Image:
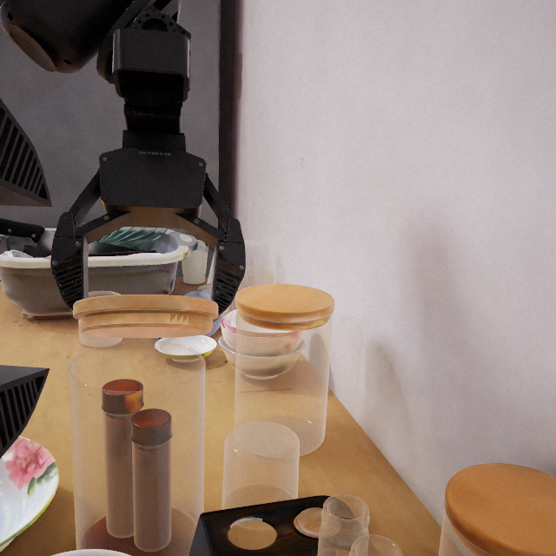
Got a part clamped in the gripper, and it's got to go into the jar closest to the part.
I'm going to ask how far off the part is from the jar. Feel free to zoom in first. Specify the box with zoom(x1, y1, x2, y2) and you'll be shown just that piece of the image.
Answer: zoom(0, 190, 320, 510)
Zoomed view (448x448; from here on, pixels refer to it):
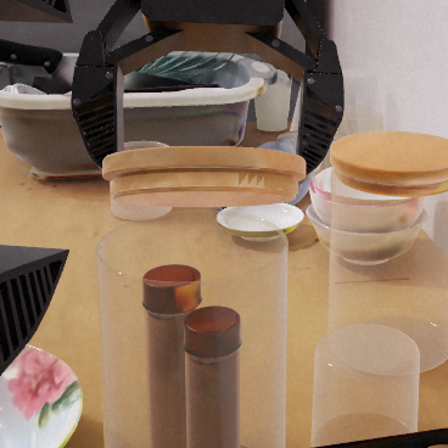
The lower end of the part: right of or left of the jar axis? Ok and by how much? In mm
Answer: 6.4 mm right
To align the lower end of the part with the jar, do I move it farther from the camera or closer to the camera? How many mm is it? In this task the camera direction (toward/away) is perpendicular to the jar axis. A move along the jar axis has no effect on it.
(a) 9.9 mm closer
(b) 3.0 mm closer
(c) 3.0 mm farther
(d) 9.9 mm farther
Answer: d
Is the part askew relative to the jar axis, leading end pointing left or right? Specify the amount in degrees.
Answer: 2 deg left
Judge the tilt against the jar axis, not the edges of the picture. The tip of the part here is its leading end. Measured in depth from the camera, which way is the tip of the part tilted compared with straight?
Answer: Toward the camera
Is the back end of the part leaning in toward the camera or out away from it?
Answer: away
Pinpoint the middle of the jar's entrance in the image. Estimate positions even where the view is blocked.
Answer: [194, 242]
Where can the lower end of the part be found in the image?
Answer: [206, 200]
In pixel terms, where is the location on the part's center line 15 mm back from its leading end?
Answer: [206, 170]
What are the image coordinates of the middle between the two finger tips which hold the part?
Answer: [207, 228]
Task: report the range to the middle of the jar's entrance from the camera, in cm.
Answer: 46.0 cm
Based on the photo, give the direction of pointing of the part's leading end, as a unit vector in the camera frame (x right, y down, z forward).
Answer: [0.02, 0.98, -0.18]
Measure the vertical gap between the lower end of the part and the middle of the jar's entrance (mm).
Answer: 27.0
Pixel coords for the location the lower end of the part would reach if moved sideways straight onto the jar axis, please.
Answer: [193, 194]
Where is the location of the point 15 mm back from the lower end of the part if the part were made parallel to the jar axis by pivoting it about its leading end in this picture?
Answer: [205, 172]
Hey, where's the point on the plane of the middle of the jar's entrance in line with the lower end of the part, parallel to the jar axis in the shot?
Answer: [206, 249]
